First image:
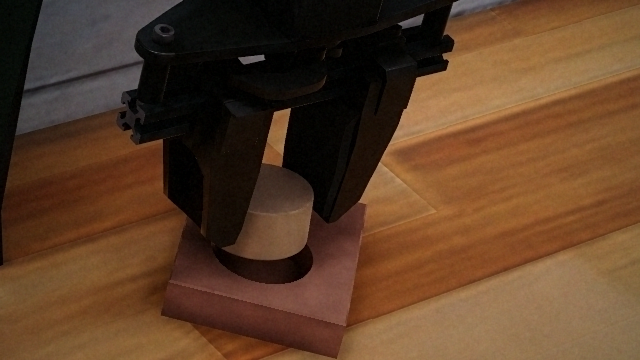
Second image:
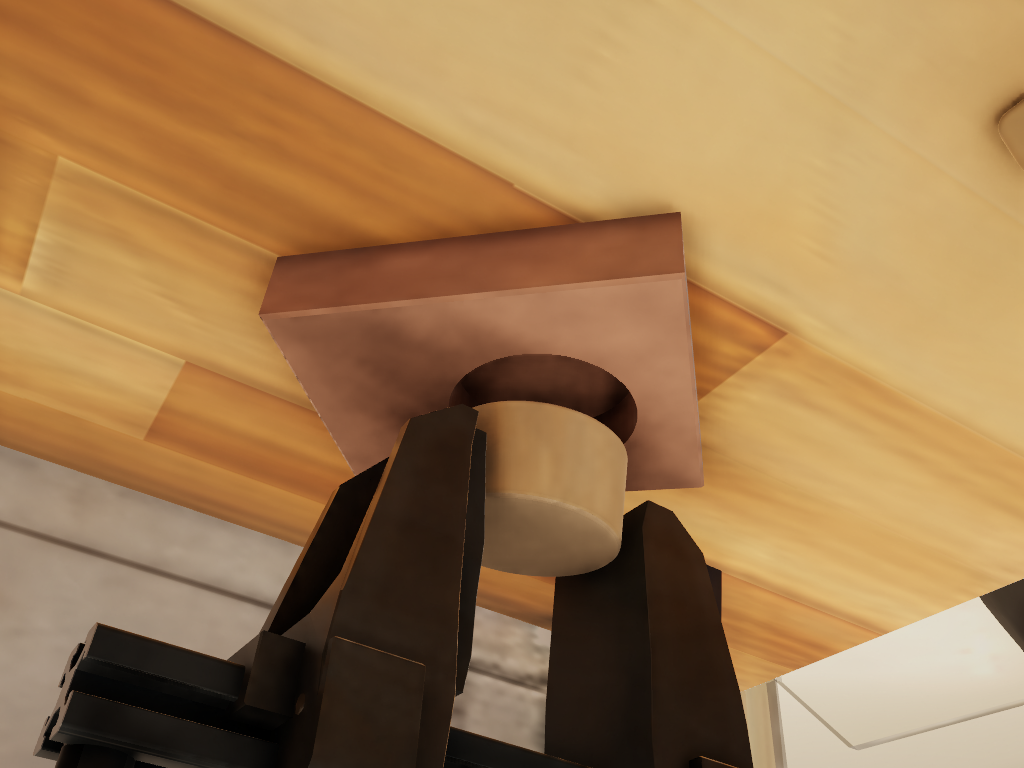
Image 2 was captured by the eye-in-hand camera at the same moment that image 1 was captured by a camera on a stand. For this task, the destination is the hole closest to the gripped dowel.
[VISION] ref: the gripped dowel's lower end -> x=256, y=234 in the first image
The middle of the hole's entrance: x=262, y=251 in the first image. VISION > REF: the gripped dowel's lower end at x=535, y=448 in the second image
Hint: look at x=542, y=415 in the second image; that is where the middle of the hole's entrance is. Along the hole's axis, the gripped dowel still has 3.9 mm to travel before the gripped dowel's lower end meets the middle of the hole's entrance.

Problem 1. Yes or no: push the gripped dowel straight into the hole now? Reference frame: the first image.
No. Tilt the gripped dowel's rear end 5° right and 5° toward the camera, pivoting on its leading end. Shift the gripped dowel 2.7 mm right and 1.3 mm toward the camera. Then slide it straight in.
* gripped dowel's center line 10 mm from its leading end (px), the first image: x=261, y=202
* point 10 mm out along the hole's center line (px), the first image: x=270, y=221
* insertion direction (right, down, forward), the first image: [-0.22, 0.80, 0.56]
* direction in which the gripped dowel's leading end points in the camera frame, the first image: [-0.14, 0.86, 0.49]
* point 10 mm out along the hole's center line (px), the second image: x=538, y=472
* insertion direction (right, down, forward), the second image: [0.07, -0.77, 0.63]
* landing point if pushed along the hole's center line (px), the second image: x=536, y=426
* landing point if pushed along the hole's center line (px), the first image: x=253, y=245
